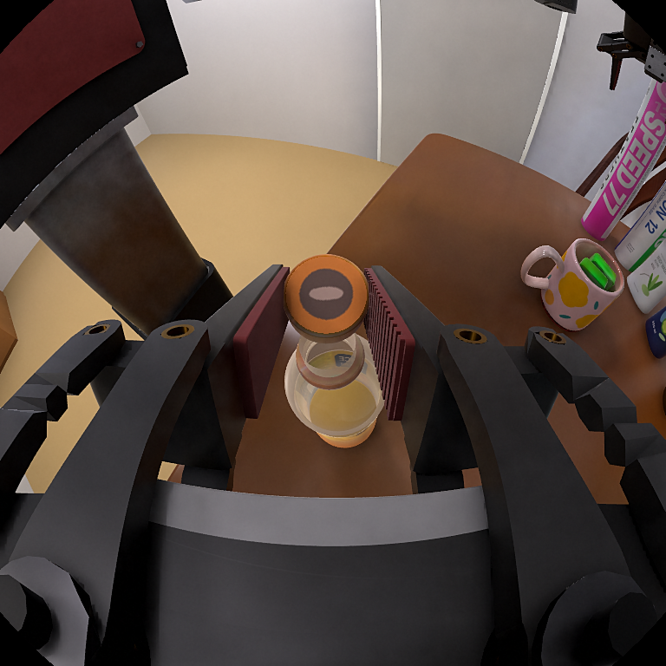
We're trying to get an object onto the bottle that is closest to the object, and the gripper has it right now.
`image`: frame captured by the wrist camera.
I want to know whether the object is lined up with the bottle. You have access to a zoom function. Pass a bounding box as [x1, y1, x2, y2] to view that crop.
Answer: [230, 220, 440, 430]
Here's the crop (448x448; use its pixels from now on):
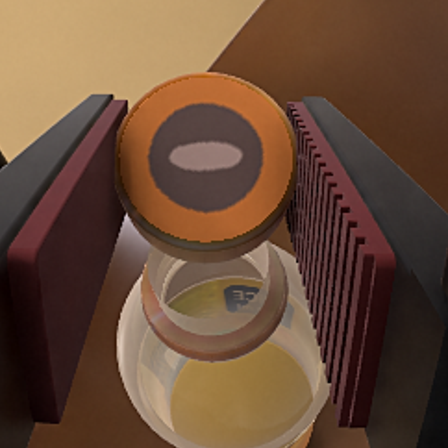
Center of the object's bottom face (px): (206, 178)
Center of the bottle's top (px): (212, 280)
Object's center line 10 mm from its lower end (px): (205, 162)
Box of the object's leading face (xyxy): [120, 98, 291, 263]
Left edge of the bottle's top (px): (140, 295)
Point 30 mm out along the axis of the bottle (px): (198, 219)
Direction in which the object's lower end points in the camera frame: [-0.02, 0.17, 0.98]
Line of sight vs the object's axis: 16°
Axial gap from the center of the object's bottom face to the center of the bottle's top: 32.6 mm
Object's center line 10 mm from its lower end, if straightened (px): (200, 148)
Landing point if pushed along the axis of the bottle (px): (219, 251)
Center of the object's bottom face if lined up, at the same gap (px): (196, 212)
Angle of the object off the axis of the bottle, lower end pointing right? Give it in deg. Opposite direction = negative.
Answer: -2
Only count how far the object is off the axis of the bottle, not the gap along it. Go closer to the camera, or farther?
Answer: Closer.
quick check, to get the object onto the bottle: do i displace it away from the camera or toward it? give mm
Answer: toward the camera, 6.9 mm
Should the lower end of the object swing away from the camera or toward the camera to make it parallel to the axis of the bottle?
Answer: Toward
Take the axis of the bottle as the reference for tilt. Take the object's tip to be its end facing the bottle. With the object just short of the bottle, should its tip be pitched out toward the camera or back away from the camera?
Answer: Out toward the camera
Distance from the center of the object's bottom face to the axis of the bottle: 7.5 mm
